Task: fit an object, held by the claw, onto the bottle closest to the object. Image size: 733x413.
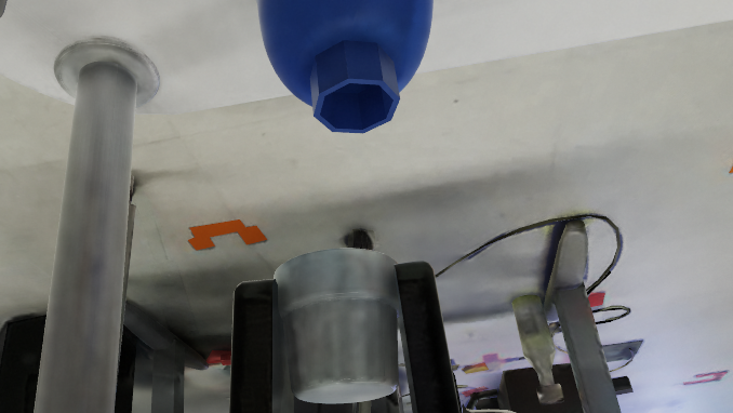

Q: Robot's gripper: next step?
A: Swing the object's tail end 3° to the near side, pivoting on its leading end. Move the object 7.7 mm right and 1.9 mm to the near side. Then push it straight on.
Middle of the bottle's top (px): (356, 107)
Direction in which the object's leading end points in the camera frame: [-0.07, -0.89, 0.45]
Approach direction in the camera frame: [-0.07, -0.86, 0.51]
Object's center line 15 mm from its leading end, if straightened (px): (343, 346)
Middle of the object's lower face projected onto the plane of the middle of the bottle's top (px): (322, 116)
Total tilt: 4°
